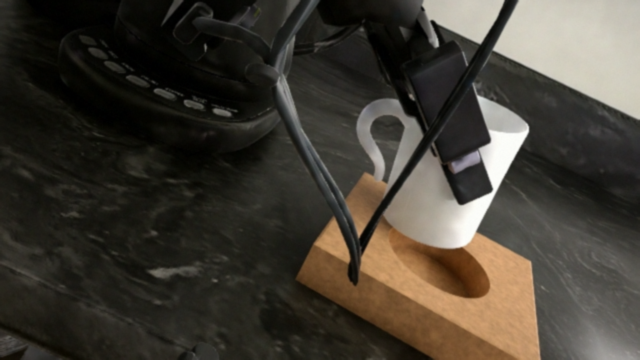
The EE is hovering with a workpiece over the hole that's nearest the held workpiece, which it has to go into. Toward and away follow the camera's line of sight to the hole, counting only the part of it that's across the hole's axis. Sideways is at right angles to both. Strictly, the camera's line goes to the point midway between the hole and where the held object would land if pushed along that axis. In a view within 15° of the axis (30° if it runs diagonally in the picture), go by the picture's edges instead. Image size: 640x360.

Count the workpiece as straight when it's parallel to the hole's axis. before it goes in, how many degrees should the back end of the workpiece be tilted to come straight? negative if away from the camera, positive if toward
-4°
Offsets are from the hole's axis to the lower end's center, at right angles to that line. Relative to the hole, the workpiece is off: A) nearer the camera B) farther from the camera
B
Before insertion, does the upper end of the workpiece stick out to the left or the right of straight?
left
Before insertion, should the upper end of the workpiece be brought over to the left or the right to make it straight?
right
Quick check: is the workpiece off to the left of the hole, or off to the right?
It's off to the left.
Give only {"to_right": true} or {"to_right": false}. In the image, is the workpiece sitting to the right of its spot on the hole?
{"to_right": false}
